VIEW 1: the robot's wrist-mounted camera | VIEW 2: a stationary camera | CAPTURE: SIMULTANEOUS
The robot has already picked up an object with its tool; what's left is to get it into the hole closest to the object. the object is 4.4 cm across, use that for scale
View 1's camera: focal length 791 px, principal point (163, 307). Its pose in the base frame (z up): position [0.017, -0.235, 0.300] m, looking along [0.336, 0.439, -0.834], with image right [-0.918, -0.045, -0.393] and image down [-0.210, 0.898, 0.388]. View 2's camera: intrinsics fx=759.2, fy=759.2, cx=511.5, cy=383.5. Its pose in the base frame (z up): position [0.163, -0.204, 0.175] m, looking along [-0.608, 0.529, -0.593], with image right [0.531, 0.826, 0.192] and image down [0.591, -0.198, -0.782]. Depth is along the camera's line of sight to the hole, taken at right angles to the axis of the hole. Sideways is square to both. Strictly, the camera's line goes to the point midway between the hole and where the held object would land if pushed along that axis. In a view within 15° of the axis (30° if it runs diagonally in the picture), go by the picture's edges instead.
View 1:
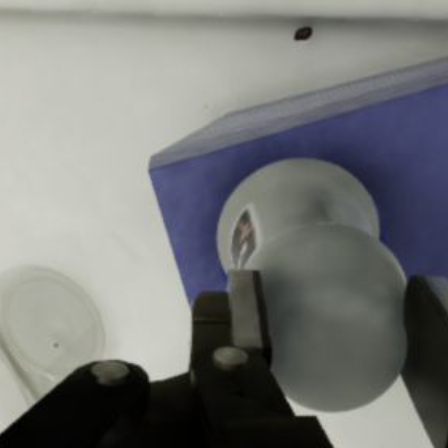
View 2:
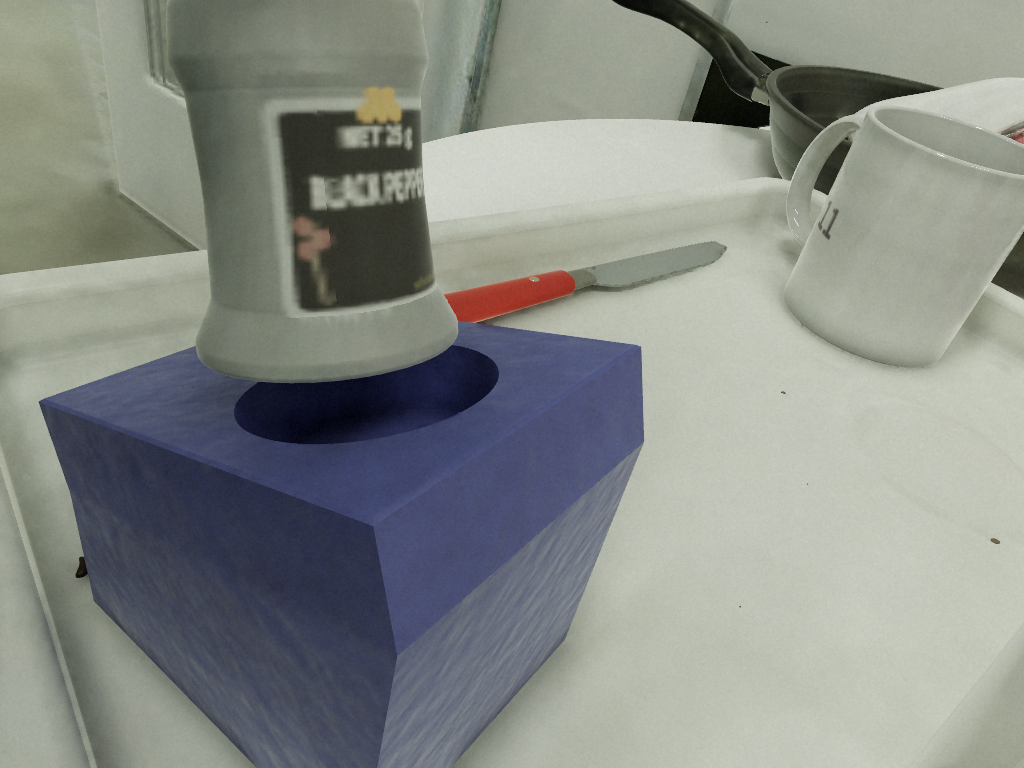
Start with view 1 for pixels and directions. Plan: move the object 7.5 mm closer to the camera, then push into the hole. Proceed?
Not yet. That move goes the wrong way. Swing the object's rear end 3° right and 3° closer to the camera, pivoting on its leading end. Move the object 7.5 mm farther from the camera. Then slide it straight in.
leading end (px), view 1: (296, 235)
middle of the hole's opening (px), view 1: (300, 247)
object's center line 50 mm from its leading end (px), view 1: (322, 313)
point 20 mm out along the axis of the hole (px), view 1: (311, 268)
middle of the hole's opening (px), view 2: (369, 385)
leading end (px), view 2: (332, 342)
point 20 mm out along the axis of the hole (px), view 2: (351, 282)
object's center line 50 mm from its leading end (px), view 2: (299, 28)
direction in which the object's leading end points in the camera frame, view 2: [0.02, 0.94, 0.34]
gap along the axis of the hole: 11.1 mm
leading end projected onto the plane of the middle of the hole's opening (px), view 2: (343, 400)
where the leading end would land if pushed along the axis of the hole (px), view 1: (291, 224)

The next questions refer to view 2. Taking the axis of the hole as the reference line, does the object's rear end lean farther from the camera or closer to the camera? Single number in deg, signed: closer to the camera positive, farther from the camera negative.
-1
